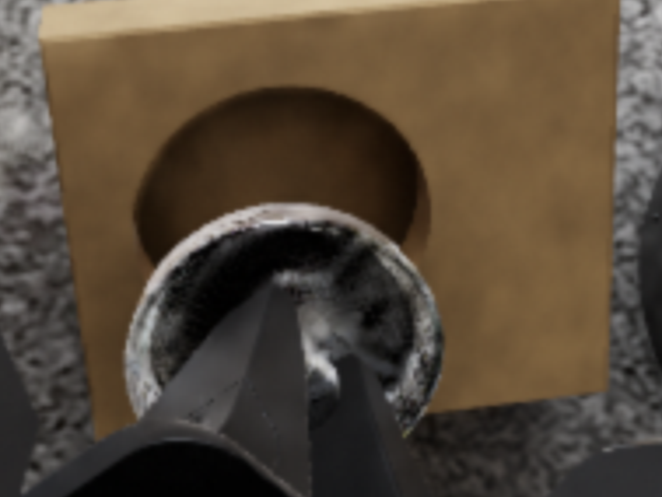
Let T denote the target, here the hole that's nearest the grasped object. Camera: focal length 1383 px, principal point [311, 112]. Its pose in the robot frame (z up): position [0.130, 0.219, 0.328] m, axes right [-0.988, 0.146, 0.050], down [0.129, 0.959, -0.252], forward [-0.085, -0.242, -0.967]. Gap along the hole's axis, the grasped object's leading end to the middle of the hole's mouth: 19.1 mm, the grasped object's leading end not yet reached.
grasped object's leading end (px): [280, 332]
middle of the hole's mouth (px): [283, 225]
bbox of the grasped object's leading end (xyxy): [132, 200, 425, 453]
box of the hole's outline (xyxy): [132, 86, 430, 354]
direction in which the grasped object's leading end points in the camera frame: [-0.13, -0.39, 0.91]
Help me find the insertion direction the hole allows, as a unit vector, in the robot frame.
[0.00, -0.61, -0.79]
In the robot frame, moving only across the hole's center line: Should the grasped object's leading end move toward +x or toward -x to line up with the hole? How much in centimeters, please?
-x, 0.32 cm
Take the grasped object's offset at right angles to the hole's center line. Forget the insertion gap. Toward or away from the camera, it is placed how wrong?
Too far away from the camera
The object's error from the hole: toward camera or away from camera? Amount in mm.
Away from camera, 6.7 mm.
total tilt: 1°
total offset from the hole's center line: 0.78 cm
